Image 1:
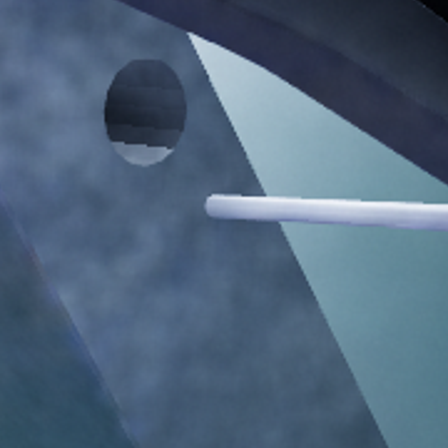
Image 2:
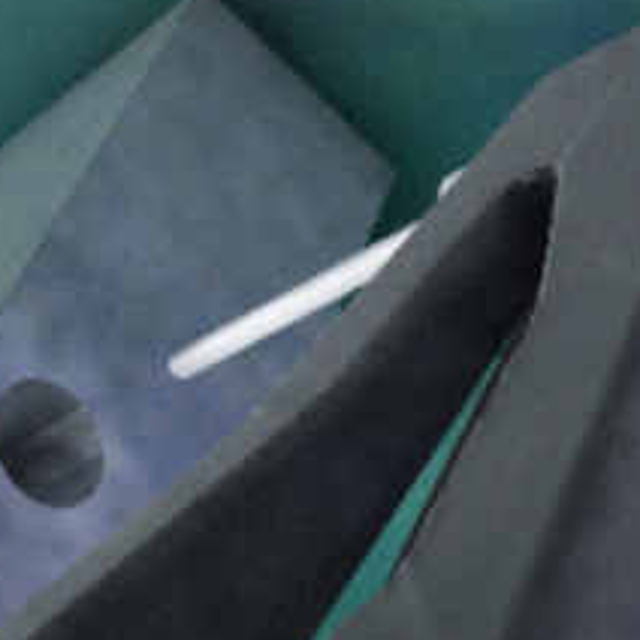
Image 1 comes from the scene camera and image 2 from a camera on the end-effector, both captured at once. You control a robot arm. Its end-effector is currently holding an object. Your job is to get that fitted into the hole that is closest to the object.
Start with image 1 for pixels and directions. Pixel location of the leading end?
(211, 206)
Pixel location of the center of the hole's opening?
(146, 111)
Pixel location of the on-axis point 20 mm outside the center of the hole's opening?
(286, 124)
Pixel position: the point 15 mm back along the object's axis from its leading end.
(317, 212)
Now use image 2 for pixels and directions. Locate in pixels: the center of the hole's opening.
(48, 442)
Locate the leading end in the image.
(177, 367)
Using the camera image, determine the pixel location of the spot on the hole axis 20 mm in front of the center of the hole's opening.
(193, 350)
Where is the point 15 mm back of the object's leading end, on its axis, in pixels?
(285, 308)
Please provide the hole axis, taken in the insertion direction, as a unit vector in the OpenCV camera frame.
[-0.62, 0.49, 0.62]
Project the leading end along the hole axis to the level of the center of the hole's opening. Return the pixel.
(118, 404)
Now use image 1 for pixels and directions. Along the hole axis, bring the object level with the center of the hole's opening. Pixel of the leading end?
(154, 197)
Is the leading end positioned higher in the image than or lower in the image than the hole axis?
lower
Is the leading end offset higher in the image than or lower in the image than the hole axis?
lower
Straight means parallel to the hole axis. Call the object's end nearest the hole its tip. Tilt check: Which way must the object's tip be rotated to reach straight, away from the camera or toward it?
The tip must be rotated 4° toward the camera.
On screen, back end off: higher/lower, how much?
Higher, 4°
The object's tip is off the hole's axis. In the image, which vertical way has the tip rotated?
Down
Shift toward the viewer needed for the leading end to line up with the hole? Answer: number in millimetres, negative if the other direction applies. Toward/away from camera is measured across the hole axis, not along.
+2.6
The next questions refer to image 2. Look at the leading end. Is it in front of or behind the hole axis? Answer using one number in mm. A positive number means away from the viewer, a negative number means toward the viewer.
+9.5
